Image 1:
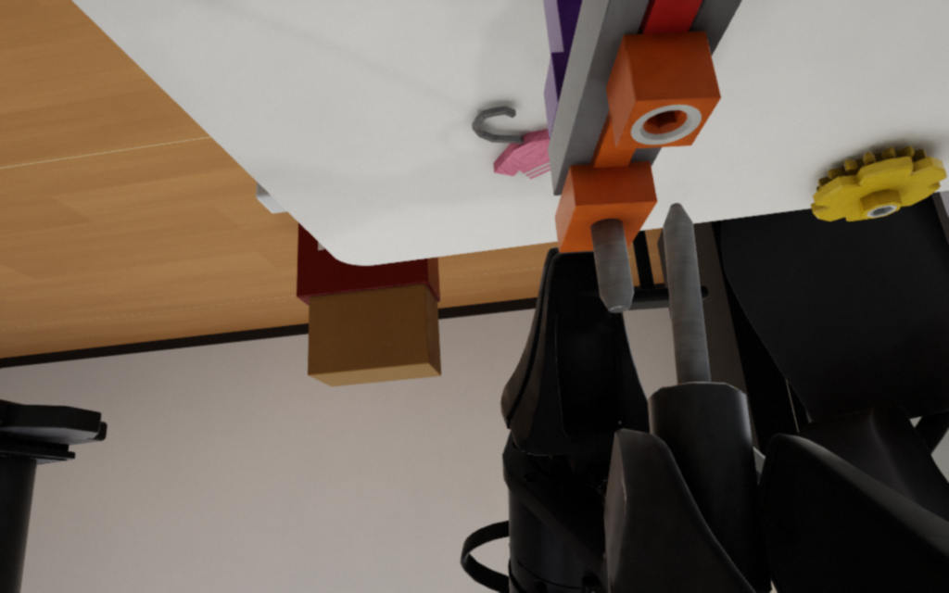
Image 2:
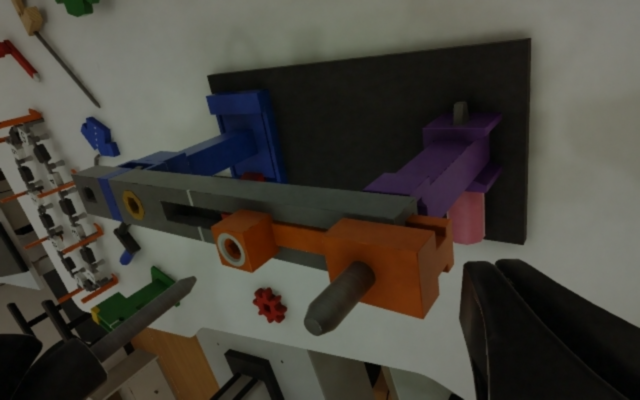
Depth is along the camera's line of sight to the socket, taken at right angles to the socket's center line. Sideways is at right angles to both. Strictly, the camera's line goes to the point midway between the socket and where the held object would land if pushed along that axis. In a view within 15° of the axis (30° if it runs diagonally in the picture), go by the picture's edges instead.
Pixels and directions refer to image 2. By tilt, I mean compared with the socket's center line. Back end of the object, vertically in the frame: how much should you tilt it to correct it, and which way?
3°, up

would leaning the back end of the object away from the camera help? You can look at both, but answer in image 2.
no

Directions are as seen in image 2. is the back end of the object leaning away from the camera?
yes

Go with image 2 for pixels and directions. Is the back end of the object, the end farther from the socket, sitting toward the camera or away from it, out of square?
Away from it

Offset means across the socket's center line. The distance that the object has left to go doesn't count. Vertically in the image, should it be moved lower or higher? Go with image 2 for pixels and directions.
Higher

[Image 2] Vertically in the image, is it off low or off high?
Low
